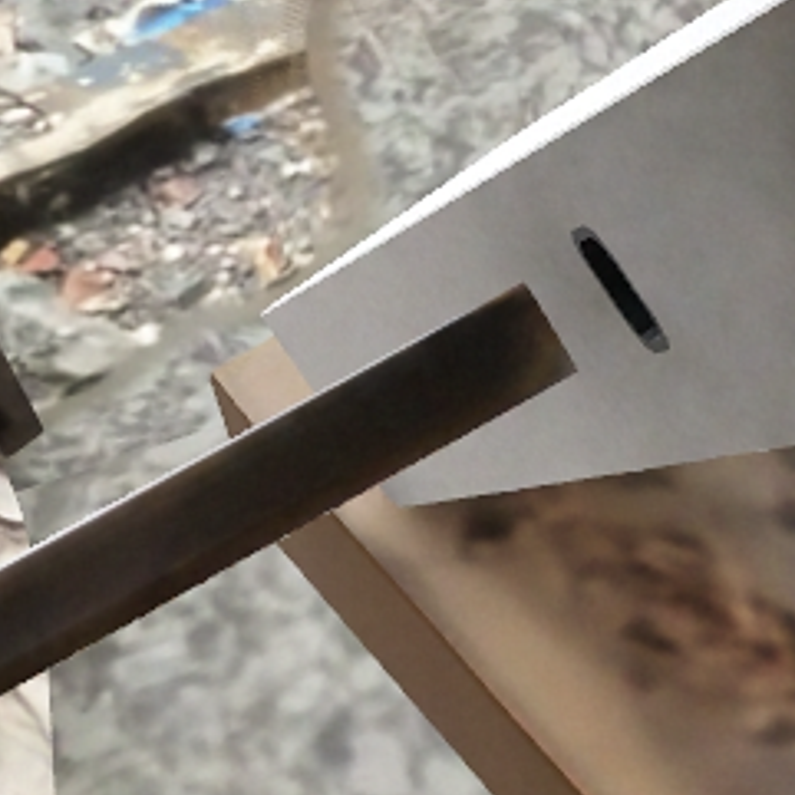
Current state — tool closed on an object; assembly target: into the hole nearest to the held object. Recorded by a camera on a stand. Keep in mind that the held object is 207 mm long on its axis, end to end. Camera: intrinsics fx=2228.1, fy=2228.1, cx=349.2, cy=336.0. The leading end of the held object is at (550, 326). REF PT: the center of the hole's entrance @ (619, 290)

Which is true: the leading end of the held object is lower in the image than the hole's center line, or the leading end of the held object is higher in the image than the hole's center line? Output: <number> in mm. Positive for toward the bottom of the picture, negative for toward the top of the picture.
-1
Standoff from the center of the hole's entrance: 7 mm
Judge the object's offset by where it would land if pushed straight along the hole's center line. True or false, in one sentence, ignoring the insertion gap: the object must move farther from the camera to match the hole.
True, it must move farther from the camera.
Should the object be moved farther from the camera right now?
Yes
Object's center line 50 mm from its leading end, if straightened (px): (63, 684)
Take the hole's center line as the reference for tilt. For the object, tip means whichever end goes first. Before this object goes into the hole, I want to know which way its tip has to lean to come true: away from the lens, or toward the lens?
Toward the lens
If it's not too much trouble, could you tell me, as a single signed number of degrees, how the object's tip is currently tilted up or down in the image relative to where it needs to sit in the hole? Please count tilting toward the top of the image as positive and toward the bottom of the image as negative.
-7°
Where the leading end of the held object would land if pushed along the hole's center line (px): (617, 277)
